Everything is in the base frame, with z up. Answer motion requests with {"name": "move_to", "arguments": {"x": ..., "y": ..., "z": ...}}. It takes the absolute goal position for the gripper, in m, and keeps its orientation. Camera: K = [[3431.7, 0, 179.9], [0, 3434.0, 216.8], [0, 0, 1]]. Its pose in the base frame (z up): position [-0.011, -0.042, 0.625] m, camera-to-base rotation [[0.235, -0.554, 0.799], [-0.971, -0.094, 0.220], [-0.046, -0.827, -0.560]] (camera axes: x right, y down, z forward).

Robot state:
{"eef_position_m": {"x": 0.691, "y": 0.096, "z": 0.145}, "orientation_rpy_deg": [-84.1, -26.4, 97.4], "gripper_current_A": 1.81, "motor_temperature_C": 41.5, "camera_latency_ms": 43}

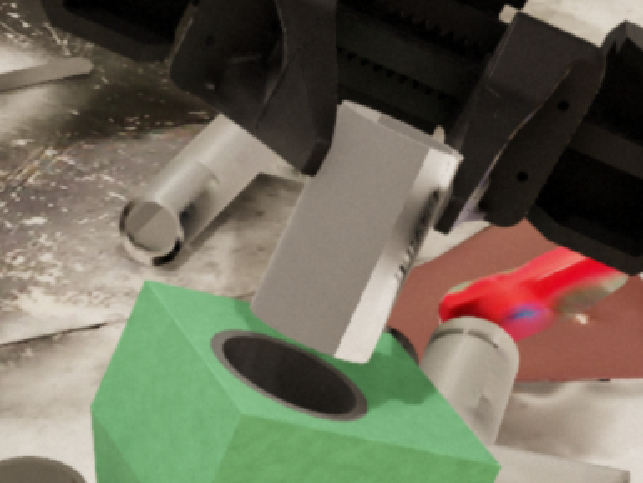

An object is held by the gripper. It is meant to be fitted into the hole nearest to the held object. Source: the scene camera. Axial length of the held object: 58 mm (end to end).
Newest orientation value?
[-84.1, -26.4, 97.4]
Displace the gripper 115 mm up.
{"name": "move_to", "arguments": {"x": 0.691, "y": 0.096, "z": 0.260}}
